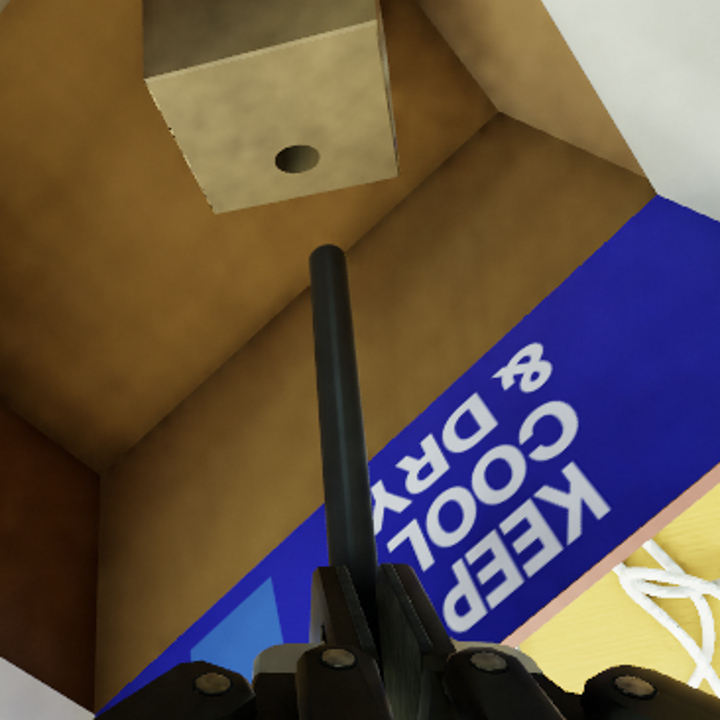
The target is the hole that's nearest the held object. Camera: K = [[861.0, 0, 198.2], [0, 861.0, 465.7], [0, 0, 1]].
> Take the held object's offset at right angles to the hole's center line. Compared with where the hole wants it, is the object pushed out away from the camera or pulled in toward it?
Pulled in
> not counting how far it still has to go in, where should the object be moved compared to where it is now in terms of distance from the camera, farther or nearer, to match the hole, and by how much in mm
farther, 4 mm
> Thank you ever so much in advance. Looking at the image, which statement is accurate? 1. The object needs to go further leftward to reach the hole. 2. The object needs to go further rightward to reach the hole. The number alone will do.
1
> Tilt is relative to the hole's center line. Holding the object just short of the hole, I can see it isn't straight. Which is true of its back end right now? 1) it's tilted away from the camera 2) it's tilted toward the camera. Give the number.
2
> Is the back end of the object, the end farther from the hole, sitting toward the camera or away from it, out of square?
Toward the camera
